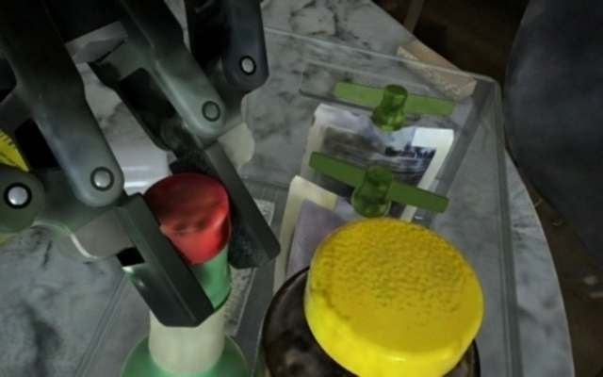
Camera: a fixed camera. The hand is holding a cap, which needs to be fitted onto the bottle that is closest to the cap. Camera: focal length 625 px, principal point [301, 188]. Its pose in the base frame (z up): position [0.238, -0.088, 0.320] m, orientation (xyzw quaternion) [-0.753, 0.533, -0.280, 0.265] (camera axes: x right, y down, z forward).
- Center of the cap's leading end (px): [189, 234]
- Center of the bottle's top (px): [190, 233]
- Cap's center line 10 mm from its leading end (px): [184, 207]
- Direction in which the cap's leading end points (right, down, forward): [0.01, 0.78, 0.63]
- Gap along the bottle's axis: 3 mm
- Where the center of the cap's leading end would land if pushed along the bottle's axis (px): [188, 241]
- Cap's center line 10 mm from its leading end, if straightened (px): [189, 210]
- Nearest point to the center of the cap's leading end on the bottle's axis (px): [190, 227]
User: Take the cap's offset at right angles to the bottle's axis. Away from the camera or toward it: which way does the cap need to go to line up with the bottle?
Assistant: away
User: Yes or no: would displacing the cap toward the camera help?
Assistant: No
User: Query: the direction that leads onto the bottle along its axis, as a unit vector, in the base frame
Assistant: [0.00, 0.00, -1.00]
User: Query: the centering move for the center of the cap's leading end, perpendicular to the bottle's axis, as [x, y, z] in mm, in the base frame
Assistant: [2.5, 0.8, 0.0]
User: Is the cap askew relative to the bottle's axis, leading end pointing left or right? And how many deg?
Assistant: 8 deg right
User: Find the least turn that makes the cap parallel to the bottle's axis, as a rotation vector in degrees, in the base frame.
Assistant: [10, -4, 0]
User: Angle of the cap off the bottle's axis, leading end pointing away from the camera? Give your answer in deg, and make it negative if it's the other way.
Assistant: -7
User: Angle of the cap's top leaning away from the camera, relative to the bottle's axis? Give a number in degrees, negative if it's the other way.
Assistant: 7
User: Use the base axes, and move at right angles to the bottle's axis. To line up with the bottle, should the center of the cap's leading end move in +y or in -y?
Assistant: +y
